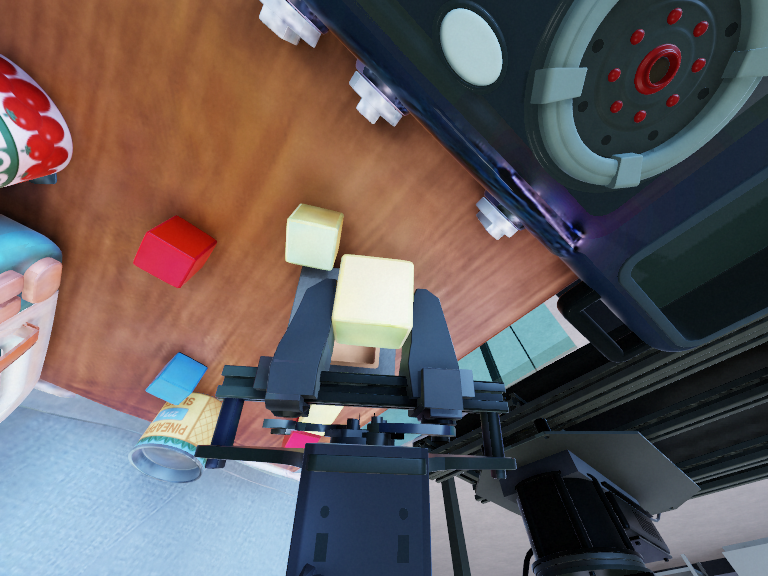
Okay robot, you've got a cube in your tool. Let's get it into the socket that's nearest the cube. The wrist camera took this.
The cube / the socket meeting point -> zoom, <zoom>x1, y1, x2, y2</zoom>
<zoom>270, 270, 460, 460</zoom>
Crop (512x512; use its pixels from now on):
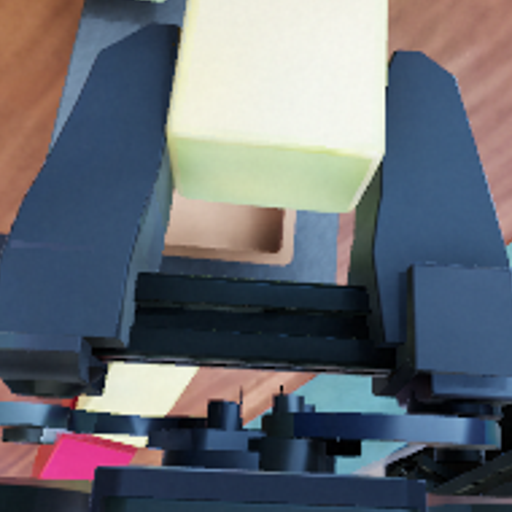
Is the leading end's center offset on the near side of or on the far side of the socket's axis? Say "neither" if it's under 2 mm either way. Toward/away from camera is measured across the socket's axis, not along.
near side
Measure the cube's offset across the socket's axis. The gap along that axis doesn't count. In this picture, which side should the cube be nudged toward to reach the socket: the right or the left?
It should be nudged toward the left.
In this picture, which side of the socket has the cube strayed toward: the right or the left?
It has strayed toward the right.
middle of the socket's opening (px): [212, 173]
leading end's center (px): [272, 126]
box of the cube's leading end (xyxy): [175, 44, 358, 217]
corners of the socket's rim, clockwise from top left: [149, 99], [292, 113], [281, 254], [123, 240]
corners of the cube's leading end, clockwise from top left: [199, 44], [358, 60], [352, 217], [175, 201]
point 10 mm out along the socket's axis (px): [212, 157]
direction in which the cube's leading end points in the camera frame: [-0.09, 0.47, 0.88]
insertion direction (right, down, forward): [-0.09, 0.48, 0.87]
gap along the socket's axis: 38 mm
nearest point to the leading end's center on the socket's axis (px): [210, 99]
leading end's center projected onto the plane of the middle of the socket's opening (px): [262, 196]
